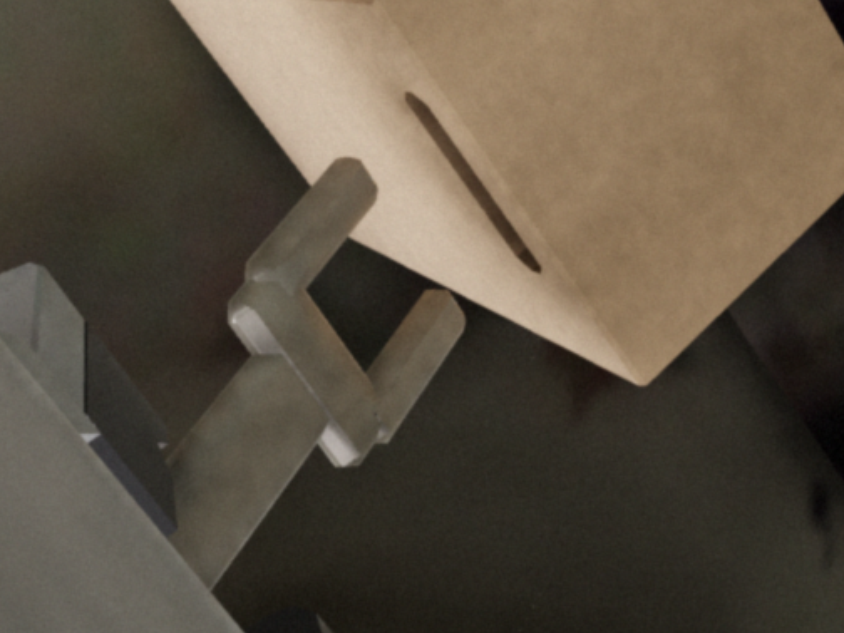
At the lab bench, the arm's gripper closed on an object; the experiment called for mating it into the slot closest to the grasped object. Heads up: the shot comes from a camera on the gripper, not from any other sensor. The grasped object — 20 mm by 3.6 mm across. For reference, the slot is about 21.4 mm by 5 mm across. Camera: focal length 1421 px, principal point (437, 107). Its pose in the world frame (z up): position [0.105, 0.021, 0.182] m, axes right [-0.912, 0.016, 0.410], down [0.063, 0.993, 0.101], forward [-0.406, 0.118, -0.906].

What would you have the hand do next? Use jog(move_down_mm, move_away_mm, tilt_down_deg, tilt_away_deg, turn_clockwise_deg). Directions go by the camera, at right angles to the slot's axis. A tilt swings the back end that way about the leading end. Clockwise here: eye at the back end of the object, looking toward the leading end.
jog(0.3, -0.3, -9, 26, -2)
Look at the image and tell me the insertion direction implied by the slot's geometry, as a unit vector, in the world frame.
[-0.82, -0.58, 0.00]
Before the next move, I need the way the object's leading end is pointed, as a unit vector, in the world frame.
[-0.74, -0.49, -0.46]
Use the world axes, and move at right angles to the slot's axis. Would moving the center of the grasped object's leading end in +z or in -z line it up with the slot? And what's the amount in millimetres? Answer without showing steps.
0 mm
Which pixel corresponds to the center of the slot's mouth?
(473, 184)
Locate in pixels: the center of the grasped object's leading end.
(407, 238)
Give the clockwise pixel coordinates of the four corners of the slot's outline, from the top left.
(397, 89), (419, 94), (548, 278), (523, 267)
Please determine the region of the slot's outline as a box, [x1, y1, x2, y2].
[397, 89, 548, 278]
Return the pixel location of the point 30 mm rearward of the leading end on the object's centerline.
(209, 497)
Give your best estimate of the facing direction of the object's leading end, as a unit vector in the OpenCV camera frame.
[0.48, -0.58, 0.66]
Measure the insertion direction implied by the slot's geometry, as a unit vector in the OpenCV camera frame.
[0.73, -0.63, 0.26]
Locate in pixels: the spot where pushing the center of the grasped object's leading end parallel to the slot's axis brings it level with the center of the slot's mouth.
(471, 182)
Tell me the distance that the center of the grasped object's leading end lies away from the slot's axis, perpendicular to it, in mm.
0 mm
